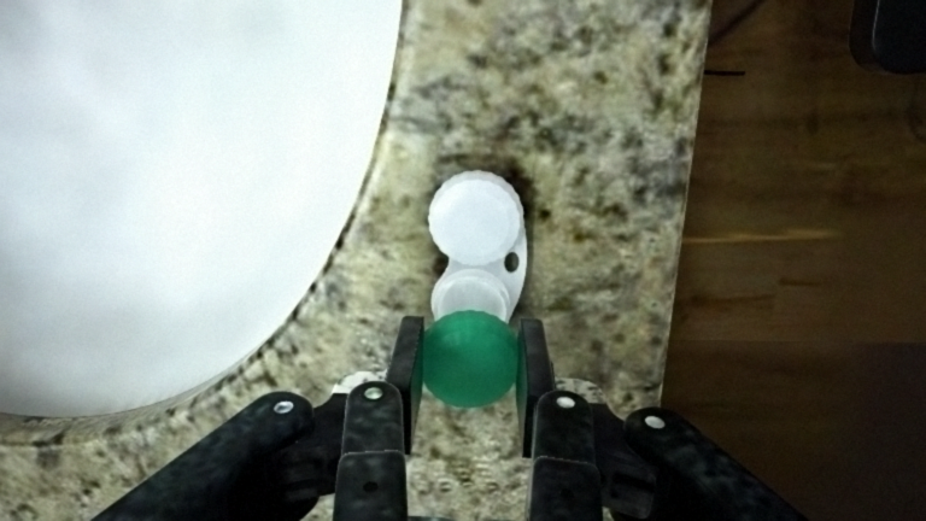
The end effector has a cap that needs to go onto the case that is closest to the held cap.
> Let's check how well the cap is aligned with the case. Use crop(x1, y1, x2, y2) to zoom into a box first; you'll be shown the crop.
crop(340, 230, 570, 460)
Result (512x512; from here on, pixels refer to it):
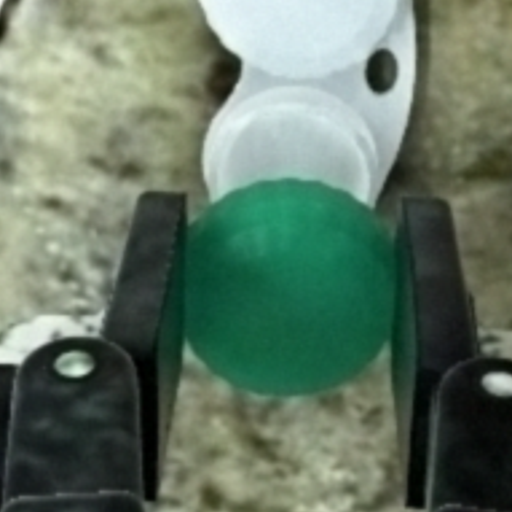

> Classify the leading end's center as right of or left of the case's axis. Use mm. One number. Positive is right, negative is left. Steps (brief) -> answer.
Leading end at [286, 274], case at [292, 182]
Gap along the axis ≈ 21.9 mm
Pushed straight on, it lands at [290, 206]
Its miss has a component of 0.7 px left
Scale that way ≈ 6.34 px/mm
Offset = 0.7 / 6.34 = 0.1 mm
Final answer: -0.1

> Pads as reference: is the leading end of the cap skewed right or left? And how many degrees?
Left, 4°

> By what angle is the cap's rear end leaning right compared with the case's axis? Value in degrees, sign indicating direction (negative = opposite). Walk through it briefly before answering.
Leading end at [286, 274]
10 mm back along its center line: [289, 318]
If it were straight, that would be at [283, 311]
The difference has a component of 5.9 px right
At about 7.49 px/mm, that's 5.9 / 7.49 = 0.8 mm
Its rear end leans asin(0.8 / 10) = 5° that way, so its leading end points left
Final answer: +5

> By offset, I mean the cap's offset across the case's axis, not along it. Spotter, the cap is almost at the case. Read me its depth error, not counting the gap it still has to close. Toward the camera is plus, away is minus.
-4.1 mm

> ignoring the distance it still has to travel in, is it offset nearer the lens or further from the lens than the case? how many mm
further from the lens, 4.1 mm

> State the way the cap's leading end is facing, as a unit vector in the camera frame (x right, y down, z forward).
[-0.03, -0.43, 0.90]

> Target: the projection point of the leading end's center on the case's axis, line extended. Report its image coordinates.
[288, 248]
